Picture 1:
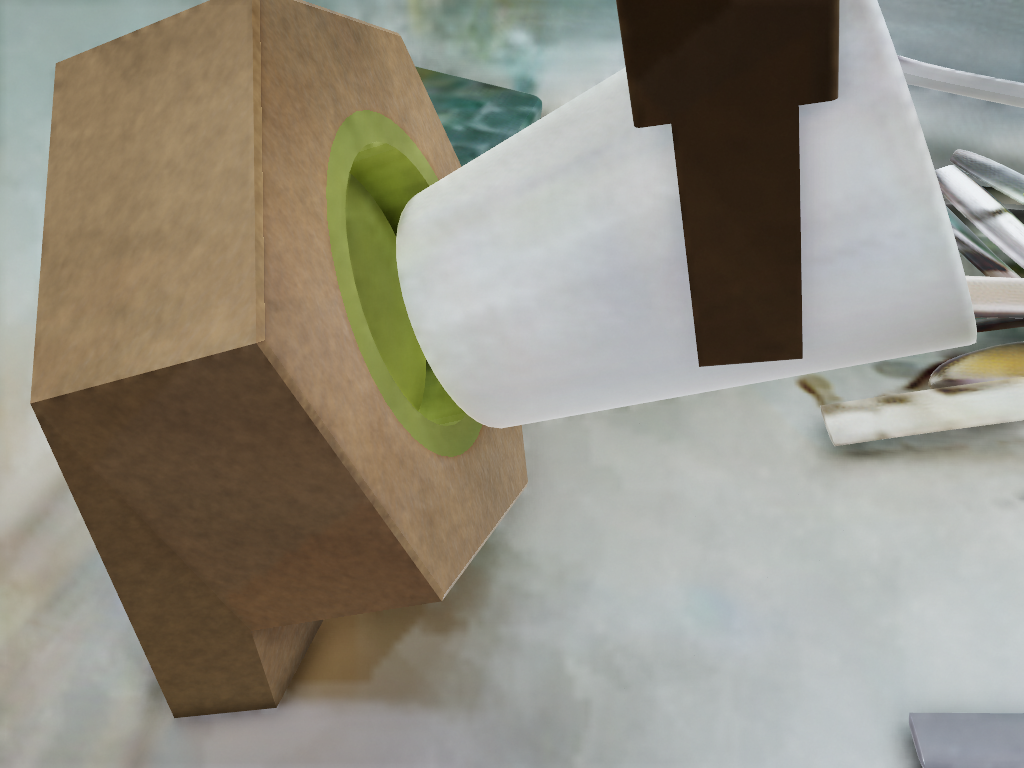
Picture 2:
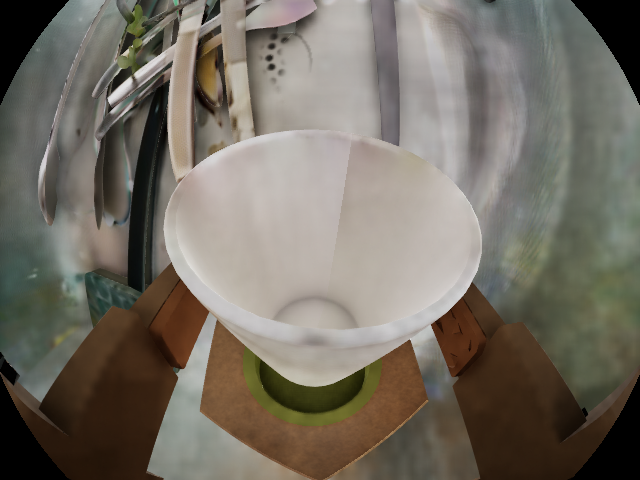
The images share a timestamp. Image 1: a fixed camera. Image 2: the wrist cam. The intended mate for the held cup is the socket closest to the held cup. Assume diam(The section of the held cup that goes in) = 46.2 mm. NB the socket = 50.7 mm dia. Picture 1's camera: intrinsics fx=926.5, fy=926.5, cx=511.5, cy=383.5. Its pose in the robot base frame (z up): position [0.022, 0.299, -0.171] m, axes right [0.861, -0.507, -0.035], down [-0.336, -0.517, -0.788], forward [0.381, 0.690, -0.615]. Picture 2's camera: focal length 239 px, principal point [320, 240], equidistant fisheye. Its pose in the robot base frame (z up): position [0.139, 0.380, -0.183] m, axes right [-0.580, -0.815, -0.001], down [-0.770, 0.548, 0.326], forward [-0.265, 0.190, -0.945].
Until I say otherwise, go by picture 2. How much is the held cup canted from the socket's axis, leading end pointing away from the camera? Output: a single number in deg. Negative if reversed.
+7.2

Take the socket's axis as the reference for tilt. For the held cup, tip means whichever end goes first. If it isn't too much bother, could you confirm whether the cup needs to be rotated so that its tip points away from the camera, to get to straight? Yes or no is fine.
No

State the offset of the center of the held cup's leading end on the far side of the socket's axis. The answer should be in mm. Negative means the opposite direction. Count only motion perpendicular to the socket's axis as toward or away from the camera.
+7.1

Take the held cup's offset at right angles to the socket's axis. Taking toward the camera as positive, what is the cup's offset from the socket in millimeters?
-7.1 mm

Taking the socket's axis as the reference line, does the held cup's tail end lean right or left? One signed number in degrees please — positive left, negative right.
-1.5
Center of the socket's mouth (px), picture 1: [420, 284]
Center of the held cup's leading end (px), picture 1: [465, 310]
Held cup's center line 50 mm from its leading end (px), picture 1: [738, 208]
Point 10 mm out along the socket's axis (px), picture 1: [472, 270]
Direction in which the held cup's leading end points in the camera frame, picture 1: [-0.87, 0.29, 0.39]
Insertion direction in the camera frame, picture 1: [-0.93, 0.21, 0.31]
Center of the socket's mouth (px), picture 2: [312, 358]
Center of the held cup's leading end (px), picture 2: [313, 338]
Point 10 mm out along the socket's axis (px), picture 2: [312, 348]
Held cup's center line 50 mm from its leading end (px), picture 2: [320, 267]
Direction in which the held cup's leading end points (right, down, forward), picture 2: [-0.05, 0.71, 0.71]
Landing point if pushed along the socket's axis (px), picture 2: [313, 344]
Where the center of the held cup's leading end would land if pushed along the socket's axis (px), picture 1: [436, 318]

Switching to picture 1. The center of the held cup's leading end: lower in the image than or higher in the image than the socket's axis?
Lower

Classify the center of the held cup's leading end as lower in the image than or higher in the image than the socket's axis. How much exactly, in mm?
Lower, 6.5 mm

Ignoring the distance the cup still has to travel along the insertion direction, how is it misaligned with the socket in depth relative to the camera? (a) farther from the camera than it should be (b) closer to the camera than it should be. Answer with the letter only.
a

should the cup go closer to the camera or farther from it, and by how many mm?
closer to the camera, 3.0 mm
